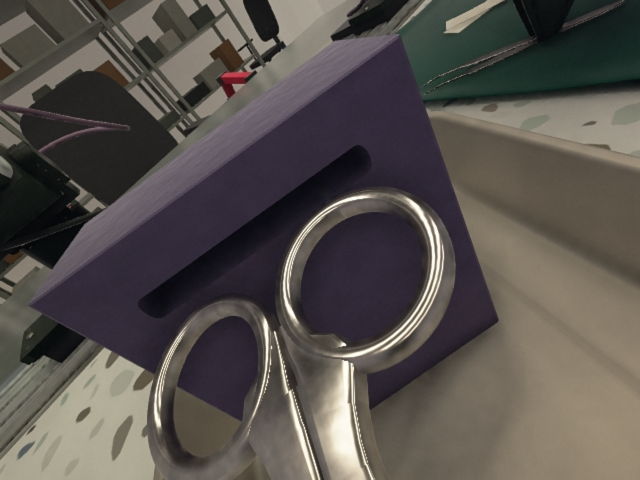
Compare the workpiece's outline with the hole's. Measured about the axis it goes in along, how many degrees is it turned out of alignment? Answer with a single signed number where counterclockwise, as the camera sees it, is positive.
+7 degrees

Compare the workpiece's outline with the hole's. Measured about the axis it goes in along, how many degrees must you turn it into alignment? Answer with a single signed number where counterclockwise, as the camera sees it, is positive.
-7 degrees

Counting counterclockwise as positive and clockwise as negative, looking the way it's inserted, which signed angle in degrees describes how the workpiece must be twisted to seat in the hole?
-7°

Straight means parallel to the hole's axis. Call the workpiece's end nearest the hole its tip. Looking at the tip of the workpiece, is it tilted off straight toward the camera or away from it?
Toward

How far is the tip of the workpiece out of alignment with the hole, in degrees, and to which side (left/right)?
2 degrees, left

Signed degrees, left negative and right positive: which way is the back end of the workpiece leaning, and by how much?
+2°
